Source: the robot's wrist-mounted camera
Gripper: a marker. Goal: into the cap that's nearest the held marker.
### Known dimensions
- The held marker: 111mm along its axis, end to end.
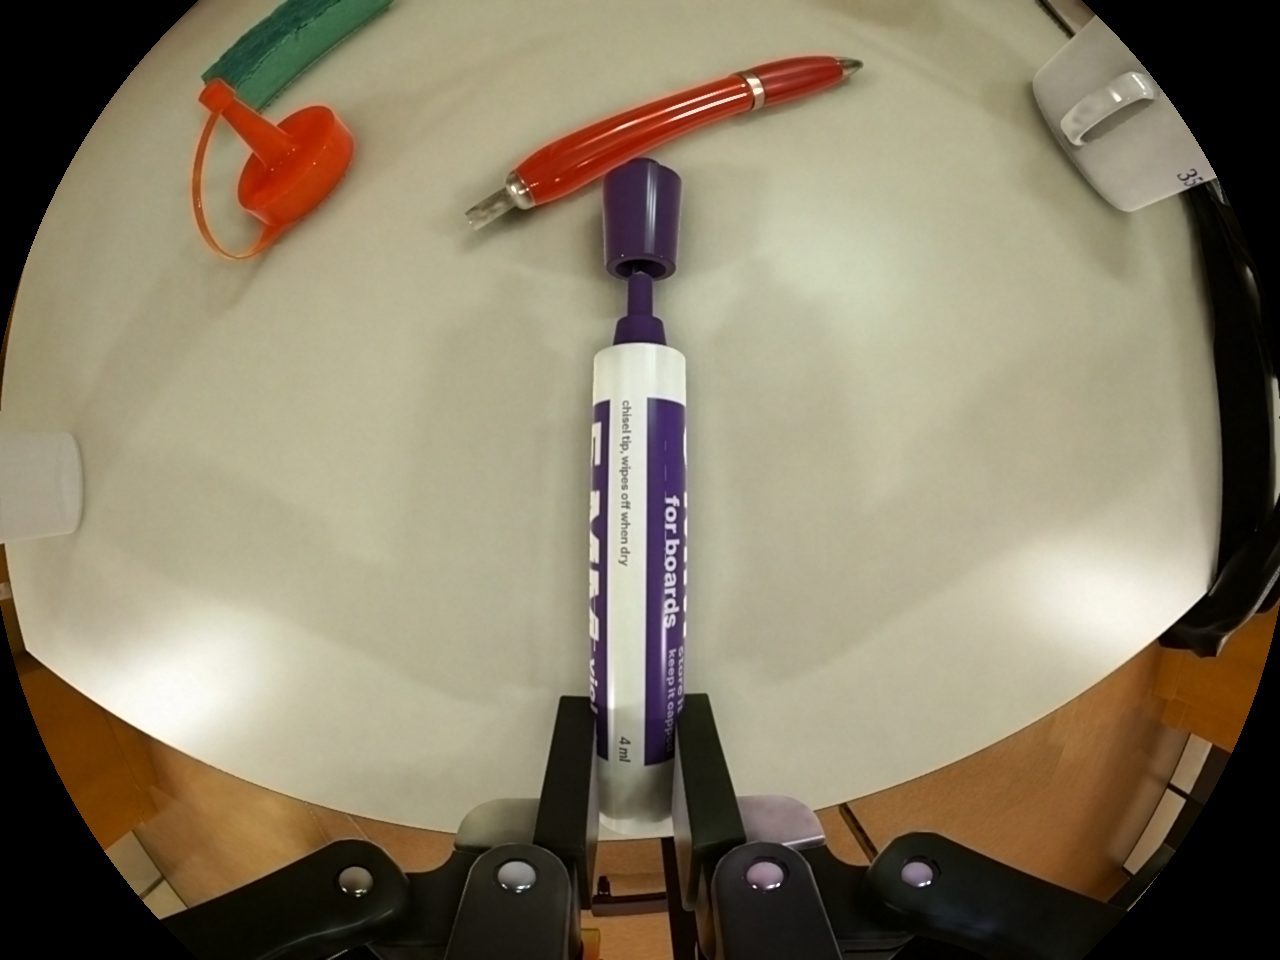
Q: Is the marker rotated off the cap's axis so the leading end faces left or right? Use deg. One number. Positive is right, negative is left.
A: -1

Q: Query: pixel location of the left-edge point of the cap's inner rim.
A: (614, 269)

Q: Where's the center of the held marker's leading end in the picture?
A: (640, 271)

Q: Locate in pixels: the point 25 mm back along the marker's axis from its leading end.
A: (639, 388)

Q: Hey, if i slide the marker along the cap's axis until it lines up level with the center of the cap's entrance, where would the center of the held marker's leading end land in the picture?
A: (640, 254)

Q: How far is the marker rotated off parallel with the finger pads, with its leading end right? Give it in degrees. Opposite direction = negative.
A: 0

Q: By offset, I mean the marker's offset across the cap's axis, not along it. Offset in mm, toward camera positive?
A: 7.7 mm

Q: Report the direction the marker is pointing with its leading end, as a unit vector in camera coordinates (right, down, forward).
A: [0.01, -1.00, 0.07]

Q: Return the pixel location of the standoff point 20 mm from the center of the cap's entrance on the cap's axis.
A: (639, 356)

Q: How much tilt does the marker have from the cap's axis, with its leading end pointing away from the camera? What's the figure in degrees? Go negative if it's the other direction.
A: +7

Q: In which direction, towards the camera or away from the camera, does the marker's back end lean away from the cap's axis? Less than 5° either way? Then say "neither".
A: towards
